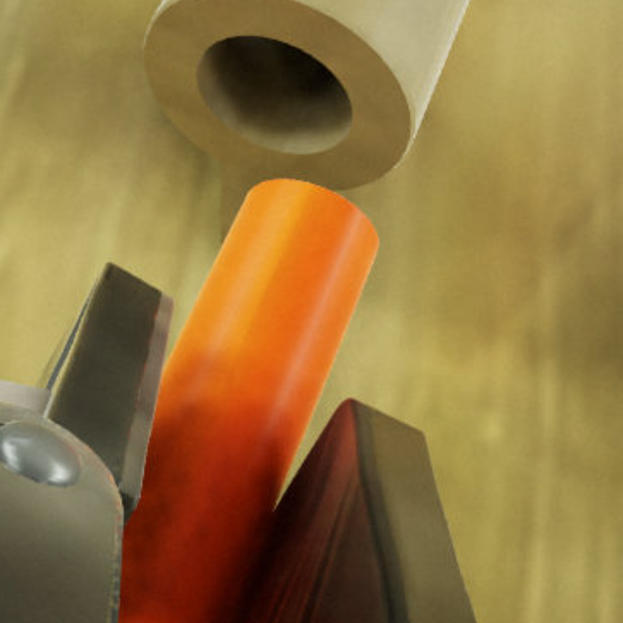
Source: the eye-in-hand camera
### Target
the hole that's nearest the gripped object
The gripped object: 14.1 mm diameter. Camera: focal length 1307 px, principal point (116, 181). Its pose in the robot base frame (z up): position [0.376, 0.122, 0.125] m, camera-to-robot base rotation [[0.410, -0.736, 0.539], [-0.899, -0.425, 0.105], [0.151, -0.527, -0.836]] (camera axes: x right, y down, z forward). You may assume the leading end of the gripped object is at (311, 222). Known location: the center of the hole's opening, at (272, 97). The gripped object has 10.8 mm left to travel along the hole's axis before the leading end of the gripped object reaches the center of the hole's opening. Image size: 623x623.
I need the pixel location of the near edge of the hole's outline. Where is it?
(293, 46)

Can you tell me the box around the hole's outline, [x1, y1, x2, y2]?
[196, 35, 352, 153]

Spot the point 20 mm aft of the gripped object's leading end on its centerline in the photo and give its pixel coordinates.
(237, 392)

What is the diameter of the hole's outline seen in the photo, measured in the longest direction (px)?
165

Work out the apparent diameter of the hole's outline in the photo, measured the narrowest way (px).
104

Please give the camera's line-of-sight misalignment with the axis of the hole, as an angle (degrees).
51

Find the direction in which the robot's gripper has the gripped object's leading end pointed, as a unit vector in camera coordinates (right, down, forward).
[0.42, -0.77, 0.49]

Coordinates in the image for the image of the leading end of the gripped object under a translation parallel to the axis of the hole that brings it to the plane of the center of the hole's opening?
(346, 144)

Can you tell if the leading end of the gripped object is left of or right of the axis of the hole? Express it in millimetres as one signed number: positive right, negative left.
+9

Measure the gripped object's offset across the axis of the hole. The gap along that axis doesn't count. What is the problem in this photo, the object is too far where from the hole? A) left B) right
B

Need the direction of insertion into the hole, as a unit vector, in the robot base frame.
[1.00, 0.00, 0.00]

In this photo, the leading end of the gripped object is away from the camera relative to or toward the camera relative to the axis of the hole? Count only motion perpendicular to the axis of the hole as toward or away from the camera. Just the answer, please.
Away

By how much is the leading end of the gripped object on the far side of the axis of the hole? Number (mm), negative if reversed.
+2

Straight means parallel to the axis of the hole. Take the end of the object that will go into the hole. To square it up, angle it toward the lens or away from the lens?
Away from the lens

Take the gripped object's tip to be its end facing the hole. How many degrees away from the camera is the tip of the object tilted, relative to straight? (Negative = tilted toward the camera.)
-4°

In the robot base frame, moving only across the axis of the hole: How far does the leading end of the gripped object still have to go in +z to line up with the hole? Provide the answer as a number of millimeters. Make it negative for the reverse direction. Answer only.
+2

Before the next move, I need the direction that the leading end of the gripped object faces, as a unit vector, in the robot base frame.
[1.00, 0.00, 0.06]
